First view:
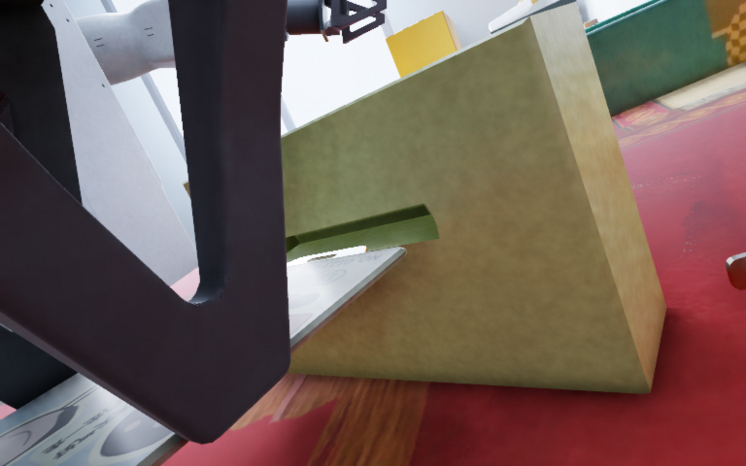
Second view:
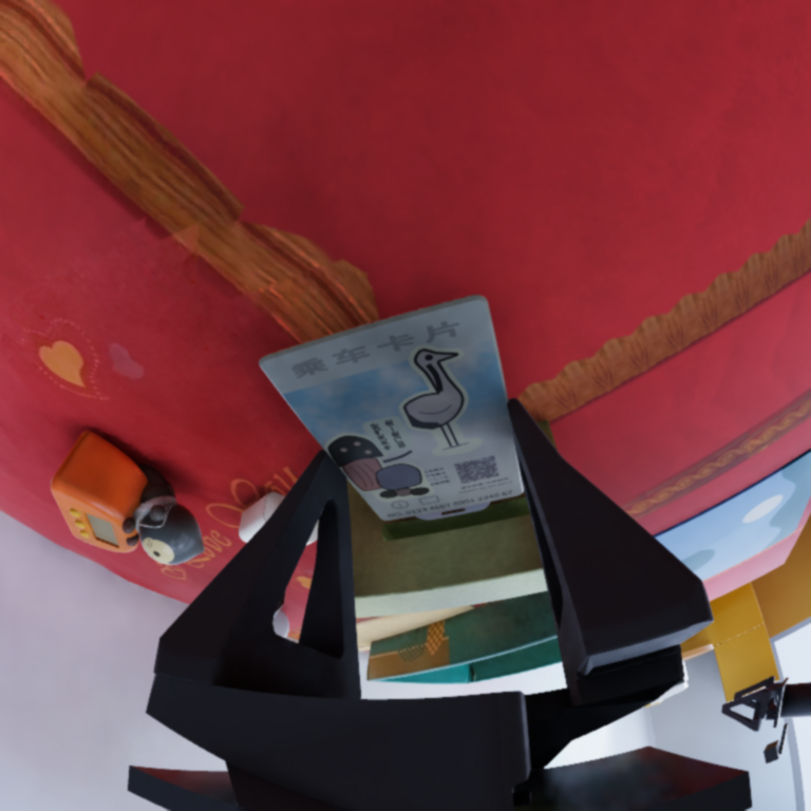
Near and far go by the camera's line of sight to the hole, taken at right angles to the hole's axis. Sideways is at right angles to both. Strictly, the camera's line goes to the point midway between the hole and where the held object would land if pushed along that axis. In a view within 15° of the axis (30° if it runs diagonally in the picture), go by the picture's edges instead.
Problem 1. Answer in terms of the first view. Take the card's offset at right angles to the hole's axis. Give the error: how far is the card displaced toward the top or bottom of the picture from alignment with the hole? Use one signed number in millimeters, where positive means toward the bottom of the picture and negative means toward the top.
+2.4 mm
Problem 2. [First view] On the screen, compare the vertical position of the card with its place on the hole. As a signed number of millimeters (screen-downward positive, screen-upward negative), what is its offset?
+2.4 mm
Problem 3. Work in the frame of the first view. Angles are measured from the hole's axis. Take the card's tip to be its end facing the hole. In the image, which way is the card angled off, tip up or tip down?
Tip down
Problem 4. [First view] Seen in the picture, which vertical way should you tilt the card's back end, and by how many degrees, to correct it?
Down, 2°
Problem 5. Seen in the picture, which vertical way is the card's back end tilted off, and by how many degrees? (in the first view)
Up, 2°
